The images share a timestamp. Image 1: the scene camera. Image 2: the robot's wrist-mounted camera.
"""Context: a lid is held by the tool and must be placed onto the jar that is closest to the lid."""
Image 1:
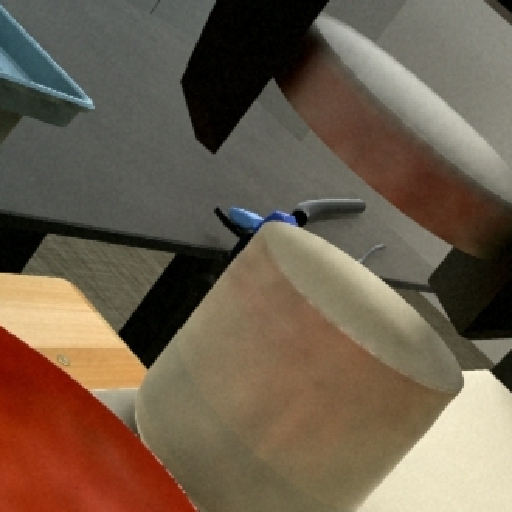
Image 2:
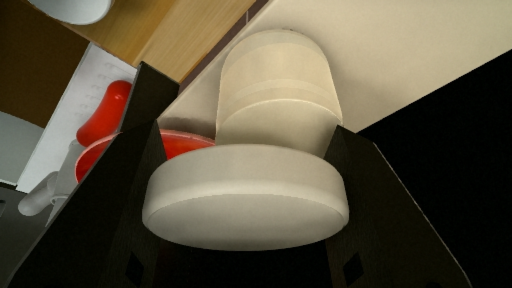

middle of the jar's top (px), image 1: (366, 302)
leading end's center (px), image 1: (388, 155)
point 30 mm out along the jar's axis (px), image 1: (495, 146)
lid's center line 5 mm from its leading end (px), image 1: (410, 129)
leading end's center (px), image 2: (246, 193)
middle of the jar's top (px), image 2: (280, 148)
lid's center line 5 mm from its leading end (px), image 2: (246, 213)
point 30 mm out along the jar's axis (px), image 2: (287, 249)
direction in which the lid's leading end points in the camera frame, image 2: [-0.02, -0.84, 0.54]
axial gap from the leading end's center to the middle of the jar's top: 19.0 mm
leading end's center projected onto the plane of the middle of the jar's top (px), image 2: (247, 133)
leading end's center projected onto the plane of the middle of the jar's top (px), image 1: (312, 252)
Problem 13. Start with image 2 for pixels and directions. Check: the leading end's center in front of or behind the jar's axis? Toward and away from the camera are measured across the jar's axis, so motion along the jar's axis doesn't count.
in front
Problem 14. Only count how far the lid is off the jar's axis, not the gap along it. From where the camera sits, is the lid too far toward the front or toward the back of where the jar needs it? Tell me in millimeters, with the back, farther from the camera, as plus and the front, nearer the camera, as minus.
-7.3 mm
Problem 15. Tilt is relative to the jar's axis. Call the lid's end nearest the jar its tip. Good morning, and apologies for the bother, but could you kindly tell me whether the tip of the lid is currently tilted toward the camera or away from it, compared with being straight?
Toward
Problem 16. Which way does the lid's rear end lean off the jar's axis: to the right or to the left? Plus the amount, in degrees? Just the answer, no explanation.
right, 0.2°
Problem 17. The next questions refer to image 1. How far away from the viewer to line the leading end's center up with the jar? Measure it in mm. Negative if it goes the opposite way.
-3.1
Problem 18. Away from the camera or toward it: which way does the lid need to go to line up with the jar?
toward
